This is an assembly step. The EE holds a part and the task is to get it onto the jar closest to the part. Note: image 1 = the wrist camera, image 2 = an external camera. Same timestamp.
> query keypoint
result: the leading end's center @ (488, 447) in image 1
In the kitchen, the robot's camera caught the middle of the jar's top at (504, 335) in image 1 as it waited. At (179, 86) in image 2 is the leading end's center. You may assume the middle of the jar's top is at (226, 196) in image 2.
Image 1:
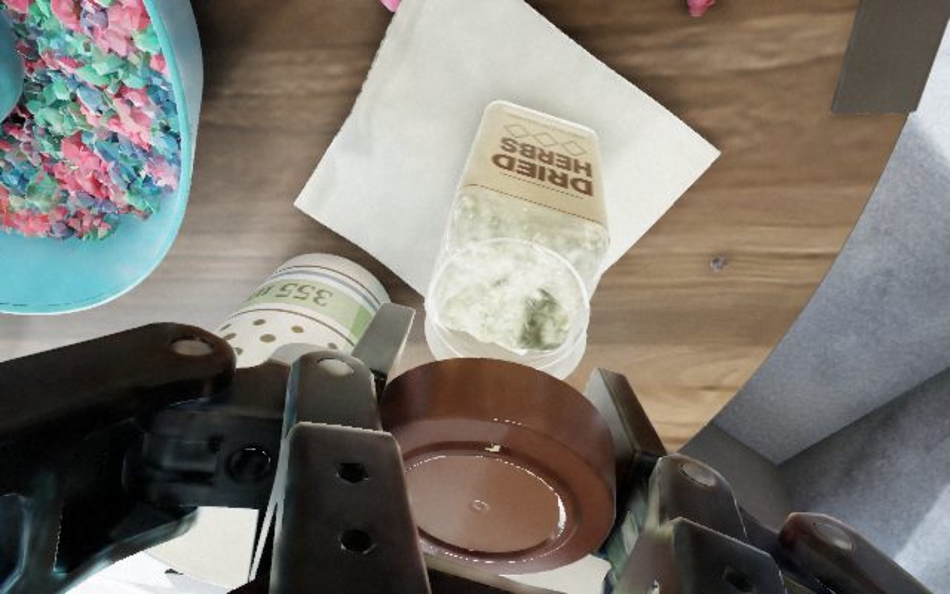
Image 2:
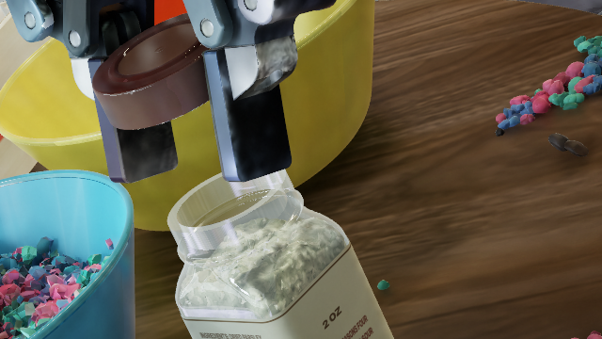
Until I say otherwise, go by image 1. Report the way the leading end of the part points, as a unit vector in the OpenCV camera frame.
[0.14, -0.60, 0.79]
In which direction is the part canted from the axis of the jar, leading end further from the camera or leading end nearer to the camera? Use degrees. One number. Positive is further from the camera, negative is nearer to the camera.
-2
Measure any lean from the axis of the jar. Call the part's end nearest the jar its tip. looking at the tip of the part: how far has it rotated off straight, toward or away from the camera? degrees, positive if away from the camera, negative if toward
-2°
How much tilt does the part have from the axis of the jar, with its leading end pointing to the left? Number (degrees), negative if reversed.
-1
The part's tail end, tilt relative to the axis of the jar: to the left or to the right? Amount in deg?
left, 1 degree
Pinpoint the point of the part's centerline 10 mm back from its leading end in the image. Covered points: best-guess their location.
(480, 494)
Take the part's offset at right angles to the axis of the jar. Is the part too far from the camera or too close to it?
Too close to the camera, by 2.6 mm.
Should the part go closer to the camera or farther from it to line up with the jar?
Farther
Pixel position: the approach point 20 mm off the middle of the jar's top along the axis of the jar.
(496, 395)
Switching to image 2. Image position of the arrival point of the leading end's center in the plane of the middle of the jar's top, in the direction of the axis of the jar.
(230, 191)
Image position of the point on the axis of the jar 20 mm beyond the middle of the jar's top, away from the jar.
(198, 138)
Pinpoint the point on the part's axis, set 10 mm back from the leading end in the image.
(163, 56)
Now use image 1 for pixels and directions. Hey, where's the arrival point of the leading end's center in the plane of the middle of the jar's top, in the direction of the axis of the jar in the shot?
(505, 326)
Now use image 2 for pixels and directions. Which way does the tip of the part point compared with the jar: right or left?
Right
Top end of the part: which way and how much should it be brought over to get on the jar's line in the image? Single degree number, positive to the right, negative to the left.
2°
